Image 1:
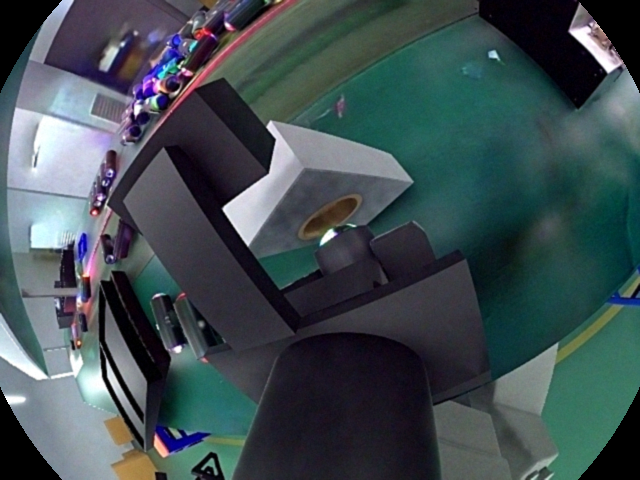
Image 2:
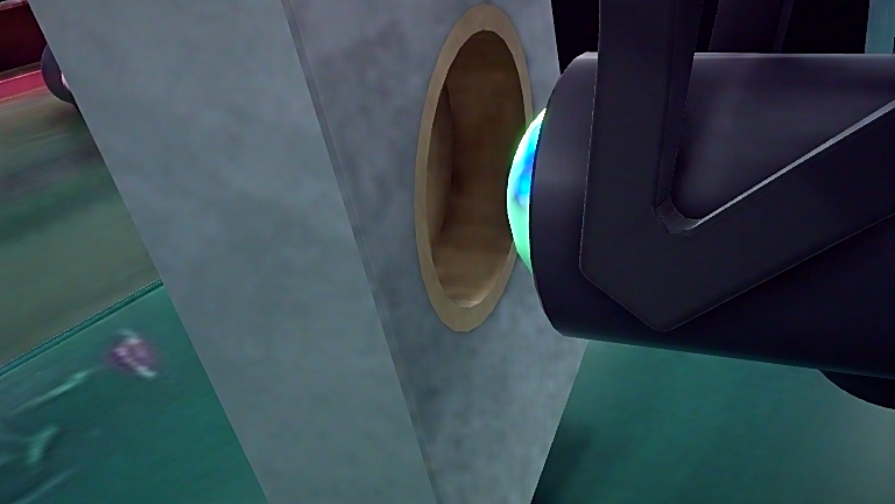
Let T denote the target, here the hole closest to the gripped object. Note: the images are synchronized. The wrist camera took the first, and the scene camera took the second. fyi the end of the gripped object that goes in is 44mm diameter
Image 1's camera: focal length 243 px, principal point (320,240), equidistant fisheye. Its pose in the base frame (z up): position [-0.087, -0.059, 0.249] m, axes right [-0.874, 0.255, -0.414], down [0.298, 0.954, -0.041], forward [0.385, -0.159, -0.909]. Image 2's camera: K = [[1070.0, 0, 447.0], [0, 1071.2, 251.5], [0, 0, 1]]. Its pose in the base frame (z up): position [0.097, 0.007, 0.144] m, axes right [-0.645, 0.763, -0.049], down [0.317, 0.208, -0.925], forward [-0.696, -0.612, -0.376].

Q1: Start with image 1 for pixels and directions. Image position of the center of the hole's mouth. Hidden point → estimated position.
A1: (330,218)

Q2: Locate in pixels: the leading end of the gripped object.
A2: (334,229)

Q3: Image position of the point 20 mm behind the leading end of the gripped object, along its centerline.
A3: (347,253)

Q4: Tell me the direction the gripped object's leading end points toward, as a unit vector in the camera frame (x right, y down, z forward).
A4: [-0.44, -0.85, 0.28]

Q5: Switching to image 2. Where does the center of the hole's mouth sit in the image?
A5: (481,170)

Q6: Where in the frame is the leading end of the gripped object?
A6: (518,191)

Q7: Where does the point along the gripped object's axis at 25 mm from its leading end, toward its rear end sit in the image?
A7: (672,202)

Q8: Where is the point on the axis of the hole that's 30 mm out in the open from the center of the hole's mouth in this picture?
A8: (664,185)

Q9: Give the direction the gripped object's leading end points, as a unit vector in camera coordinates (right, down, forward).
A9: [-0.89, -0.09, 0.44]

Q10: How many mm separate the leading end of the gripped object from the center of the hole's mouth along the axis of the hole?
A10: 7.2 mm

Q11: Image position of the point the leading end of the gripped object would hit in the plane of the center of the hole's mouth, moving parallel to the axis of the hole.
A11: (476,187)

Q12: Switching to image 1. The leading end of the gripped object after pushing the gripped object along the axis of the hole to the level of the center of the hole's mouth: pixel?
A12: (329,221)

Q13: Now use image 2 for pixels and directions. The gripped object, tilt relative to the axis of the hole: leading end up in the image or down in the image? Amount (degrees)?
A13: Down, 1°

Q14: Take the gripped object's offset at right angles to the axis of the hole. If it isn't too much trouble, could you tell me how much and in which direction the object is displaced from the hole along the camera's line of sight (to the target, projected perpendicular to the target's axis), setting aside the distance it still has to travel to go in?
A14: 1.9 mm toward the camera

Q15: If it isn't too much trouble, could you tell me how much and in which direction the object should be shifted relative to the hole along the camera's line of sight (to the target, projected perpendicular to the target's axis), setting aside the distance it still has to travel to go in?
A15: 1.9 mm away from the camera

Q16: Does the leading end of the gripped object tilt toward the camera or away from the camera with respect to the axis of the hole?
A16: Away

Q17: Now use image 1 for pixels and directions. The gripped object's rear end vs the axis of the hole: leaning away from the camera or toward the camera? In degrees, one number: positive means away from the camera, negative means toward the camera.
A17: -1

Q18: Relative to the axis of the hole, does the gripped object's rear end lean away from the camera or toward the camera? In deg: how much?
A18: Toward, 1°
